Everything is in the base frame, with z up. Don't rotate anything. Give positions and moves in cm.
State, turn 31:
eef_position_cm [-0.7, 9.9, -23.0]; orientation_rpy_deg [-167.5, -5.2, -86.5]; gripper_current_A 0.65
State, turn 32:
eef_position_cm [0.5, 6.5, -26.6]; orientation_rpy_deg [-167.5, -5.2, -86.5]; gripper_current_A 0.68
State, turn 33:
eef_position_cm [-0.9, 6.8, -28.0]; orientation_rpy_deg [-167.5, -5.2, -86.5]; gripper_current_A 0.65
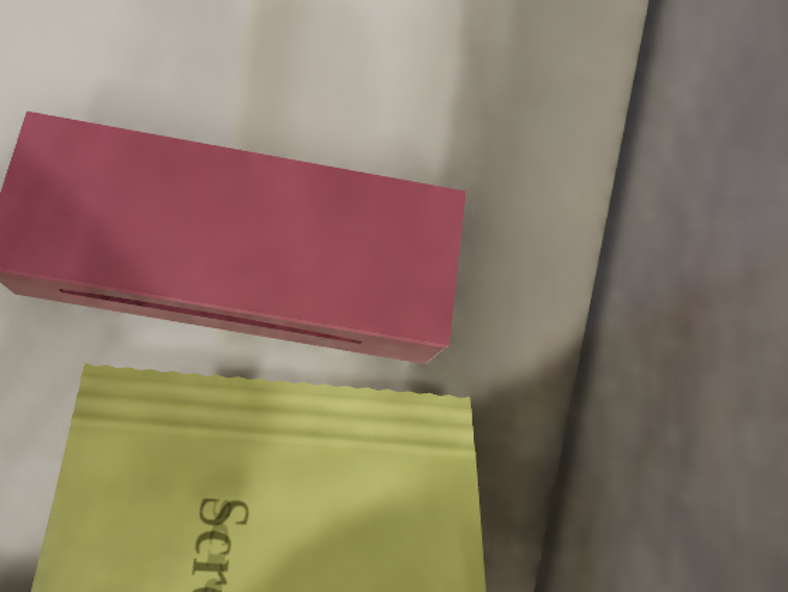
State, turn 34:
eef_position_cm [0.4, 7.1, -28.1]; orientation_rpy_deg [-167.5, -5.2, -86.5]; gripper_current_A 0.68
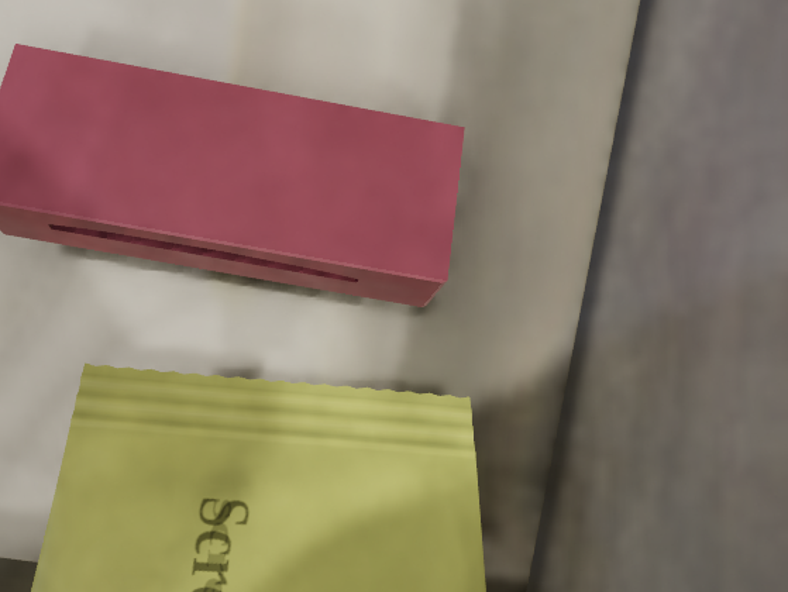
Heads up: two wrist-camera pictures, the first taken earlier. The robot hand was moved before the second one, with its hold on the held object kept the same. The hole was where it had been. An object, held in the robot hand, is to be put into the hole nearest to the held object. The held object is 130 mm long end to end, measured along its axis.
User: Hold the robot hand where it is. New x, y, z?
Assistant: [0.4, 7.1, -28.1]

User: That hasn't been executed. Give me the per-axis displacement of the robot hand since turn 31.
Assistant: [1.1, -2.8, -5.1]

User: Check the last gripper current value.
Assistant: 0.68 A
